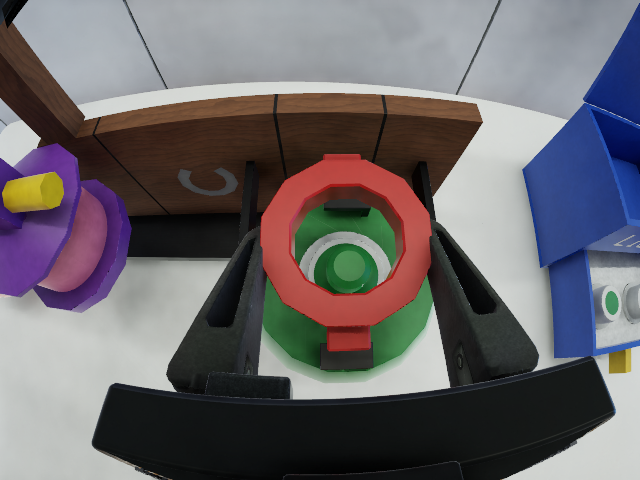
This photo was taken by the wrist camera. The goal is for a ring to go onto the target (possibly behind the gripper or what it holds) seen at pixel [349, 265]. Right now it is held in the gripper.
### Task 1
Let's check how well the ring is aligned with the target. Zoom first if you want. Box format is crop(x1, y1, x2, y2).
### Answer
crop(210, 80, 550, 420)
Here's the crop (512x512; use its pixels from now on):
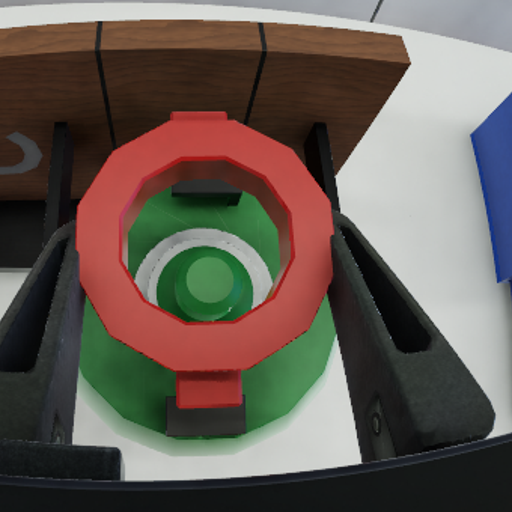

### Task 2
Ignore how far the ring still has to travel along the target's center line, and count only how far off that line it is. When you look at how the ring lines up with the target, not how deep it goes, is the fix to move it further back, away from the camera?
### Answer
No

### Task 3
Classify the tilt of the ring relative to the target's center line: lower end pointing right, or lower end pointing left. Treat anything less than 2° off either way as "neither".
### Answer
neither

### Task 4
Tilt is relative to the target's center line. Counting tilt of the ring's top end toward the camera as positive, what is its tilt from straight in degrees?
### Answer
3.5°

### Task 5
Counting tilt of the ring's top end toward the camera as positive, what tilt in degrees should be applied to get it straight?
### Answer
-3.5°

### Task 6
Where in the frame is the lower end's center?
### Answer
[204, 251]

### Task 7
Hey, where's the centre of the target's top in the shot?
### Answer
[210, 279]

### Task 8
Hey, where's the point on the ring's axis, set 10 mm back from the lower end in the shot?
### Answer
[206, 240]

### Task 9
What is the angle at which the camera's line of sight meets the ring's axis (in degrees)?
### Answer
14.8

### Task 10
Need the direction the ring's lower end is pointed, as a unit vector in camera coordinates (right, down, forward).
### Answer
[0.02, 0.27, 0.96]

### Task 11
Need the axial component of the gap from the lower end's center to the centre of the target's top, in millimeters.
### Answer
17.1

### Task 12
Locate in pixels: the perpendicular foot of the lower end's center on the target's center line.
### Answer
[216, 263]

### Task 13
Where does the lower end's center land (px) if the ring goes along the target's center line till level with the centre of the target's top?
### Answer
[199, 268]

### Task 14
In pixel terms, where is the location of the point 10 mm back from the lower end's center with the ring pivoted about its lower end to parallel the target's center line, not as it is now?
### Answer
[207, 238]

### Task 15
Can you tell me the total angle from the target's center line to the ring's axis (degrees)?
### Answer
3.5
